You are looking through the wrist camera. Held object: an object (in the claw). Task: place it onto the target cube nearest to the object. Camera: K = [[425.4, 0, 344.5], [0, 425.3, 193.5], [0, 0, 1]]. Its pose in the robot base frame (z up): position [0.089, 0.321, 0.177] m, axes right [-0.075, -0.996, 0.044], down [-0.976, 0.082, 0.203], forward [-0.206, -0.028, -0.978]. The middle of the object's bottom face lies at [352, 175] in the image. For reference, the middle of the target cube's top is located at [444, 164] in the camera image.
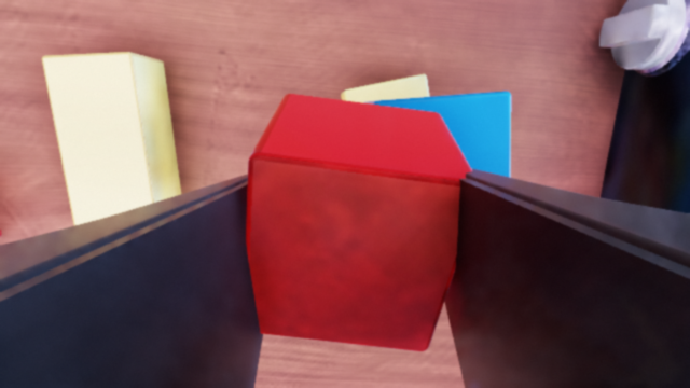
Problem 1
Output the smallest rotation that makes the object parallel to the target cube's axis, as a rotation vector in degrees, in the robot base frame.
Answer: [4, 15, 0]
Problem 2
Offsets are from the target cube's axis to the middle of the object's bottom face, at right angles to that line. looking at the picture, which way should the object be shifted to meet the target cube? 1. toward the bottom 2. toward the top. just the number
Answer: 2
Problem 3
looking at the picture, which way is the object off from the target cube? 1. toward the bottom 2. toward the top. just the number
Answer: 1
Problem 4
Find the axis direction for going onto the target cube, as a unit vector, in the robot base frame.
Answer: [0.00, 0.00, -1.00]
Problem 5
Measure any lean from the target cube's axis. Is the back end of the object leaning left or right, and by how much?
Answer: Left, 3°
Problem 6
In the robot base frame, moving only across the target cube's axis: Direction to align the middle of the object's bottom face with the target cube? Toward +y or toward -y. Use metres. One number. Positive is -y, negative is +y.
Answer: 0.020
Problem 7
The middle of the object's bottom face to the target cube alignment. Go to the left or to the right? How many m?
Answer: 0.020 m right
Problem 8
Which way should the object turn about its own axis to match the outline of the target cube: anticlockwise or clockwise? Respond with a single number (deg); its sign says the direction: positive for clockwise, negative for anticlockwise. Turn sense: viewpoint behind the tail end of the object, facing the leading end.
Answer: -12
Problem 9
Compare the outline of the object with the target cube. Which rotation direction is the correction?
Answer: Counterclockwise
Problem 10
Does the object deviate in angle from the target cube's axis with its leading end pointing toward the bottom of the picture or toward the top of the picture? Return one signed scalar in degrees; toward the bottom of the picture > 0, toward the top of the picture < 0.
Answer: -16
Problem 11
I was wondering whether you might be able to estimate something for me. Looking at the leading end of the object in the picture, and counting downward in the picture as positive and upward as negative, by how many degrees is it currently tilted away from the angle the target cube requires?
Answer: -16°
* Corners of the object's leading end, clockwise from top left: [283, 90], [442, 112], [409, 245], [274, 229]
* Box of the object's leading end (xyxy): [274, 90, 442, 245]
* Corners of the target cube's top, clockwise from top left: [371, 100], [513, 89], [512, 224], [380, 235]
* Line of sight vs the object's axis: 25°
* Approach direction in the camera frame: [-0.04, -0.20, 0.98]
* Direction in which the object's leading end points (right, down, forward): [0.01, -0.46, 0.89]
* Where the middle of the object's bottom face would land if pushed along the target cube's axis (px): [351, 171]
